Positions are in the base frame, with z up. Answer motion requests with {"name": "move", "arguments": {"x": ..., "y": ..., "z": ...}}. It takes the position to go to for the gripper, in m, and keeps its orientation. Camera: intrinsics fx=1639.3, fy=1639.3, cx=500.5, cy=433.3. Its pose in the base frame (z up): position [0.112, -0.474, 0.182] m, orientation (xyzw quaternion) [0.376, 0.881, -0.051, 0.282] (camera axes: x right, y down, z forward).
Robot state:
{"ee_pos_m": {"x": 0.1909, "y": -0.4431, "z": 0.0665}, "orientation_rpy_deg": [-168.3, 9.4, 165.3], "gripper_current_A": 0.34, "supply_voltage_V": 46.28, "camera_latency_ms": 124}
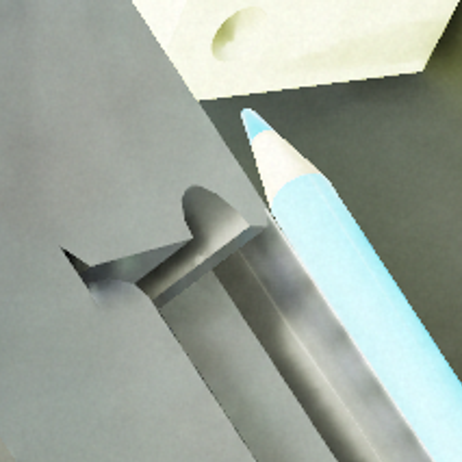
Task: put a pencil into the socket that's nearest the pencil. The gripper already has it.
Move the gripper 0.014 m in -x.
{"name": "move", "arguments": {"x": 0.1769, "y": -0.4431, "z": 0.0665}}

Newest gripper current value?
0.34 A

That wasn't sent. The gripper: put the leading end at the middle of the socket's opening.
{"name": "move", "arguments": {"x": 0.1848, "y": -0.4490, "z": 0.0668}}
